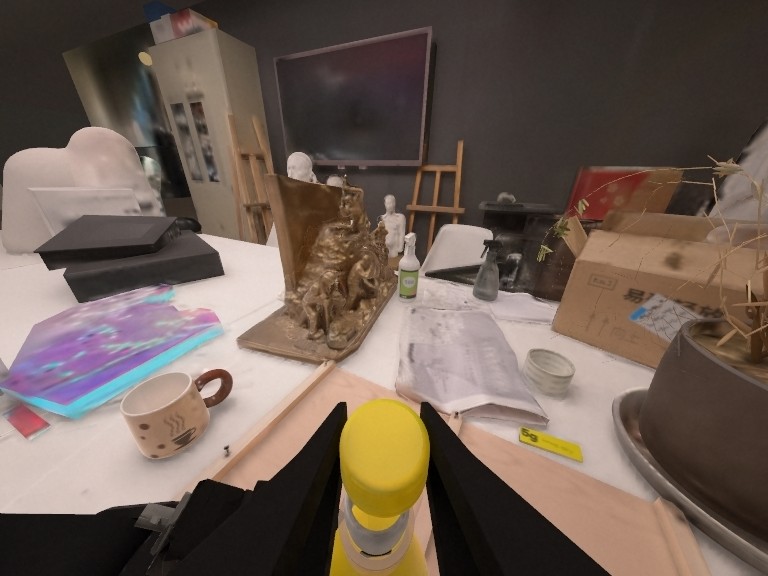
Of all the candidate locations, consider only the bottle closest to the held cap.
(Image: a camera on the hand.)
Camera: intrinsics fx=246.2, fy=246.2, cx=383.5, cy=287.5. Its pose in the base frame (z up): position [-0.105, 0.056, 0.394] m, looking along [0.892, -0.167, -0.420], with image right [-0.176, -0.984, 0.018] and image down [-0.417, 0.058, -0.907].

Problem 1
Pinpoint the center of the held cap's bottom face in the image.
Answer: (384, 462)
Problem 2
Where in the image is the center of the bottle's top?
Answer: (376, 495)
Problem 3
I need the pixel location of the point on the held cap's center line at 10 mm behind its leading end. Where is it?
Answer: (384, 449)
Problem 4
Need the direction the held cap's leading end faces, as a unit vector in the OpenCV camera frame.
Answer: [-0.01, 0.85, 0.53]
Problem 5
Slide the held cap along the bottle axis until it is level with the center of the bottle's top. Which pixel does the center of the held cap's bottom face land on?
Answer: (383, 495)
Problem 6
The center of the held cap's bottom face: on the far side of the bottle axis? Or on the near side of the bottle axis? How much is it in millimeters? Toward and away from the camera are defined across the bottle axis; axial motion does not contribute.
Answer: 0.0 mm
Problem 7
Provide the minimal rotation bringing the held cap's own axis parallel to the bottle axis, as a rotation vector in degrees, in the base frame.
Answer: [2, 7, 0]
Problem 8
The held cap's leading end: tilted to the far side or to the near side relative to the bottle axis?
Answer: Far side
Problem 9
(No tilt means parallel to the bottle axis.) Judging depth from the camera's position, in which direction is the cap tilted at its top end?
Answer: Toward the camera's position
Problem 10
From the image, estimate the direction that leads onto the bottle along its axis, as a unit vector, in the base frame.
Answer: [0.00, 0.00, -1.00]
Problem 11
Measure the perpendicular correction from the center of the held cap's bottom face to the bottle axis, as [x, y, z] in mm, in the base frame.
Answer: [0.4, 2.5, 0.0]
